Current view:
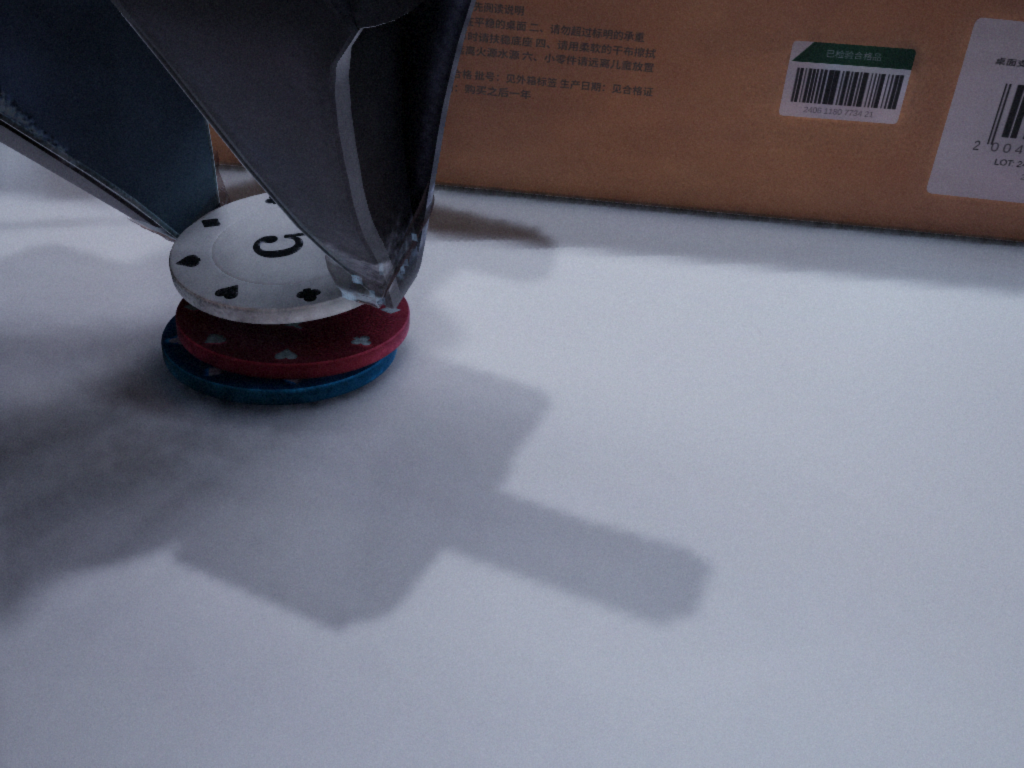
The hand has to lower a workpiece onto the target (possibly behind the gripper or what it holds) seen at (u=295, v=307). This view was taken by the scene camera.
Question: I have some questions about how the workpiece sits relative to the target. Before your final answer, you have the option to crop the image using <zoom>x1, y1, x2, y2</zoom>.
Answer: <zoom>110, 70, 520, 480</zoom>
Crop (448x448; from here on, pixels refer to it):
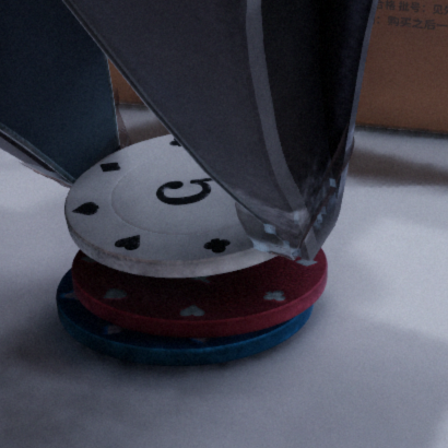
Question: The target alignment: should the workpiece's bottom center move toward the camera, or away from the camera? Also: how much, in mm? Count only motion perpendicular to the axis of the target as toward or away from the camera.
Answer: toward, 0.4 mm
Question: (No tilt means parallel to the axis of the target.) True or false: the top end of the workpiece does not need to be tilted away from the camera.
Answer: False
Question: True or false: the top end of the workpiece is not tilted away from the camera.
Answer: True
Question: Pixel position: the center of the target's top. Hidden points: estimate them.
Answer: (202, 259)
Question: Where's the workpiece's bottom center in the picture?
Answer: (200, 205)
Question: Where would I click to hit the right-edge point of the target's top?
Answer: (327, 256)
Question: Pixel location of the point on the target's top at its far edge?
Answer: (200, 208)
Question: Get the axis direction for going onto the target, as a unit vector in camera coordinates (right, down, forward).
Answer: [-0.07, 0.86, 0.51]
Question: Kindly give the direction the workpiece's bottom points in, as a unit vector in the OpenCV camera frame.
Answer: [0.00, 0.78, 0.62]
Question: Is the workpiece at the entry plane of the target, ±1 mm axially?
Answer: no
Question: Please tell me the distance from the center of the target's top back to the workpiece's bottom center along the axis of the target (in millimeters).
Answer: 8.9 mm
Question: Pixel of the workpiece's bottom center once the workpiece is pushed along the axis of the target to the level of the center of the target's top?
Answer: (203, 258)
